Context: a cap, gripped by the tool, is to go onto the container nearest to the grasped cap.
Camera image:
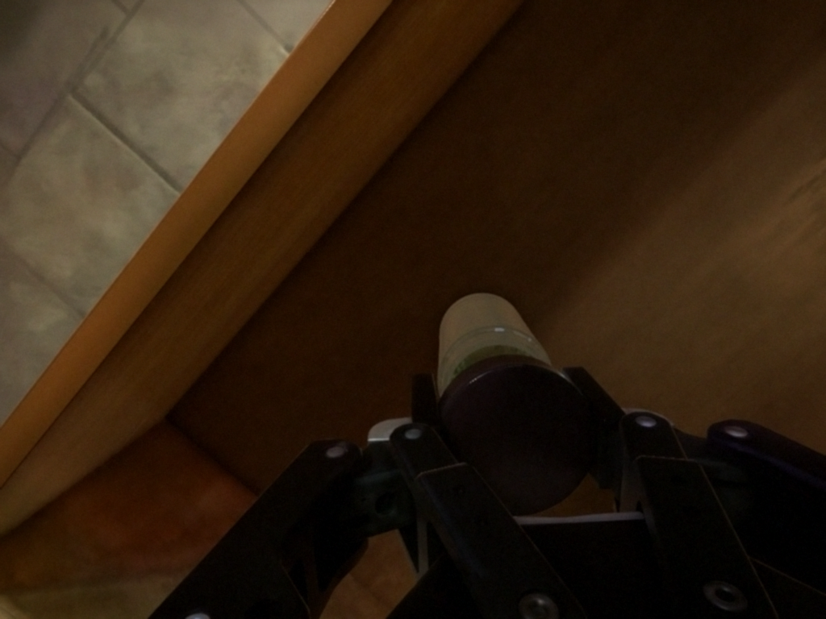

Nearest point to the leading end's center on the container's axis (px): (505, 420)
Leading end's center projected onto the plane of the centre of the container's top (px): (500, 399)
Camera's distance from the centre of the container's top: 17.5 cm
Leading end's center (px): (508, 426)
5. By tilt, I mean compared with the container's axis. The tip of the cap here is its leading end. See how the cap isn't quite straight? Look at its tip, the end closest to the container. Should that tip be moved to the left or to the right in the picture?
Right
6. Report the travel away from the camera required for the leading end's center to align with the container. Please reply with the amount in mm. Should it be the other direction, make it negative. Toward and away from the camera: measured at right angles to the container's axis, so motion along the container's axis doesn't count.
-2
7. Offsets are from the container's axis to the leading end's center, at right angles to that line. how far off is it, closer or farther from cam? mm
farther, 2 mm
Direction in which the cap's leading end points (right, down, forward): [-0.02, -0.15, 0.99]
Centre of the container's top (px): (498, 393)
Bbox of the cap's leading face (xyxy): [433, 353, 582, 496]
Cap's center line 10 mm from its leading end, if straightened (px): (512, 441)
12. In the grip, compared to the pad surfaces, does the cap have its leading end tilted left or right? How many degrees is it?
0°
